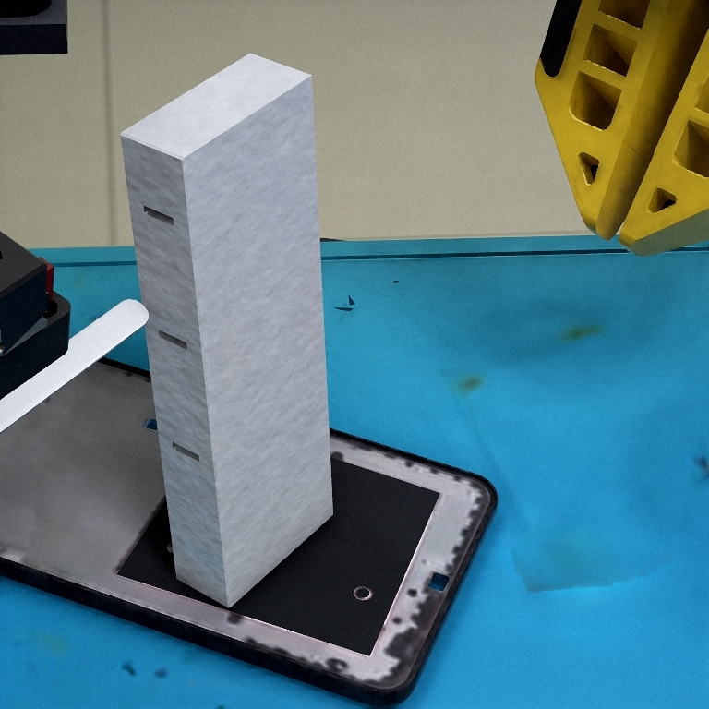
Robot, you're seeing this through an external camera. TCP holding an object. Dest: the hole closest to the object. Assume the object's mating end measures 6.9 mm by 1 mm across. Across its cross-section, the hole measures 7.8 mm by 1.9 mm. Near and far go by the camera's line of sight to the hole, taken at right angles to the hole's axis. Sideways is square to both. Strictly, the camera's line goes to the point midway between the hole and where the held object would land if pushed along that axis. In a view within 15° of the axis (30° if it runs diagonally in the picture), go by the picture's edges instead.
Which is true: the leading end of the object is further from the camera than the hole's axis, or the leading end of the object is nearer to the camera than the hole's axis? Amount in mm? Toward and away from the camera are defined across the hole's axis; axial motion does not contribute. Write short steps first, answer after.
Leading end at (143, 306), hole at (173, 339)
Gap along the axis ≈ 0.4 mm
Pushed straight in, it lands at (144, 305)
Its miss has a component of 2.4 px further from the camera
Scale that way ≈ 2.69 px/mm
Offset = 2.4 / 2.69 = 0.9 mm
=> Further, 0.9 mm
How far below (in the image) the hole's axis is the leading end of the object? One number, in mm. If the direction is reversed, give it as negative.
-9.2
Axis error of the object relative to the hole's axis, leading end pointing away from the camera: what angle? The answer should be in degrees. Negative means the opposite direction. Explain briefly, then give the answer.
If it were straight, the object would be seen about 57° from end-on
It's seen about 57° from end-on
Its rear end leans 57 - 57 = 0°
=> 0
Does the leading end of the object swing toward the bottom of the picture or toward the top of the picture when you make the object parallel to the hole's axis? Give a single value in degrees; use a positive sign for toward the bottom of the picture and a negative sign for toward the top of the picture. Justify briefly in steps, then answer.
Leading end at (143, 306)
30 mm back along its center line: (39, 382)
If it were straight, that would be at (38, 380)
The difference has a component of 2.2 px toward the bottom of the picture
At about 5.14 px/mm, that's 2.2 / 5.14 = 0.4 mm
Its rear end leans asin(0.4 / 30) = 1° that way, so its leading end points toward the top of the picture
=> 1
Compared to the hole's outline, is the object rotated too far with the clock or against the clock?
with
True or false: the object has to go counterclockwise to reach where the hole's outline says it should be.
True.
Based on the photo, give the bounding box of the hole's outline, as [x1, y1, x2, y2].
[158, 329, 187, 350]
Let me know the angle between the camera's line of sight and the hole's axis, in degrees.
56°
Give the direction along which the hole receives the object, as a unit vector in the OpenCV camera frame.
[0.61, -0.50, 0.61]
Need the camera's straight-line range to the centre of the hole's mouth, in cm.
36.6 cm
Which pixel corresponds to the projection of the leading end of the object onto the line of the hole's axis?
(171, 340)
